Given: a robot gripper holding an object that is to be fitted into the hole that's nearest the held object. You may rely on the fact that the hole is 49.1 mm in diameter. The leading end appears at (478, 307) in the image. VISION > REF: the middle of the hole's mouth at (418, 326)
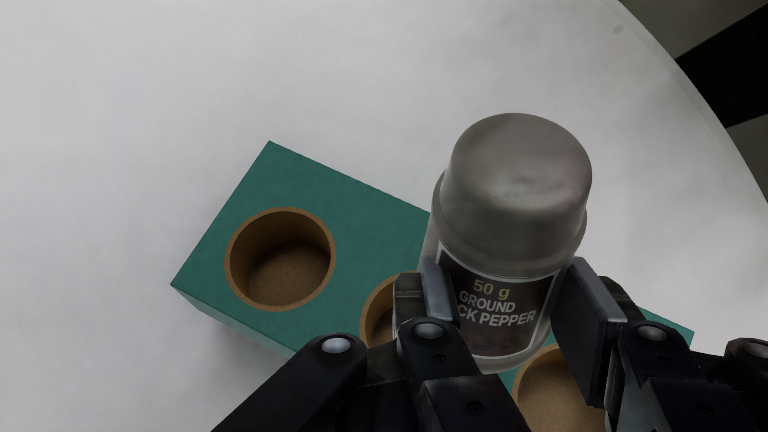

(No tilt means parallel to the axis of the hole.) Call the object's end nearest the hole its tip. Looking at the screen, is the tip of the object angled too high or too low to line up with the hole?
Too low

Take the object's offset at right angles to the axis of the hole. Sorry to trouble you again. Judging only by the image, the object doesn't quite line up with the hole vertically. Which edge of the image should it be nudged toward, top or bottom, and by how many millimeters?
Top, 18 mm

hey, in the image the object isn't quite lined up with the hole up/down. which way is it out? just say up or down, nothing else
down

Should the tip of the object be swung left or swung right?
It should be swung right.
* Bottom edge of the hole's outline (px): (420, 381)
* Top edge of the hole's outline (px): (417, 275)
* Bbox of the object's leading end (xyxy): [407, 248, 550, 374]
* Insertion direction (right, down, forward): [0.04, 0.42, 0.91]
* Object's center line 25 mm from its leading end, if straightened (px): (487, 281)
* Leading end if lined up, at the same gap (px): (420, 254)
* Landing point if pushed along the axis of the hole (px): (459, 365)
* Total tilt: 13°
